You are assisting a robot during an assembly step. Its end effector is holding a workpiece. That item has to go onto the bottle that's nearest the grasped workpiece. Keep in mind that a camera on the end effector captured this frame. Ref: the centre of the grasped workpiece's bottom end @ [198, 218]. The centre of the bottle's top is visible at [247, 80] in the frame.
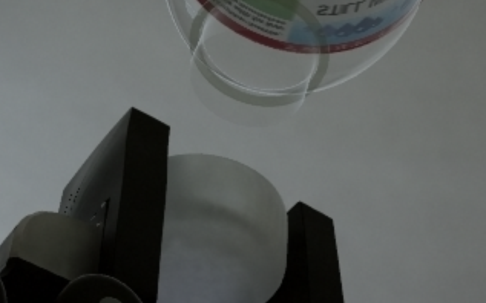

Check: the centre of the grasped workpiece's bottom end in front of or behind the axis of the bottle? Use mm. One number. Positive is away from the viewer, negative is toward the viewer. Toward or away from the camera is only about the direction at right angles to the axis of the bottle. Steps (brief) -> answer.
Leading end at [198, 218], bottle at [247, 80]
Gap along the axis ≈ 35.2 mm
Pushed straight on, it lands at [245, 89]
Its miss has a component of 8.7 px away from the viewer
Scale that way ≈ 4.17 px/mm
Offset = 8.7 / 4.17 = 2.1 mm
Answer: 2.1
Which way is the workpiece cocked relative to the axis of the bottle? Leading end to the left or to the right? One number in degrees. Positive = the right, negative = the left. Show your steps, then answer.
Leading end at [198, 218]
10 mm back along its center line: [194, 265]
If it were straight, that would be at [182, 264]
The difference has a component of 12.4 px to the right
At about 6.57 px/mm, that's 12.4 / 6.57 = 1.9 mm
Its rear end leans asin(1.9 / 10) = 11° that way, so its leading end points to the left
Answer: -11
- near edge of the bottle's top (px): [264, 34]
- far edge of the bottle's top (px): [231, 123]
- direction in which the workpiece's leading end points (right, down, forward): [0.01, -0.57, 0.82]
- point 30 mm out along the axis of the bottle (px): [207, 187]
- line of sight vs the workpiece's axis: 44 deg
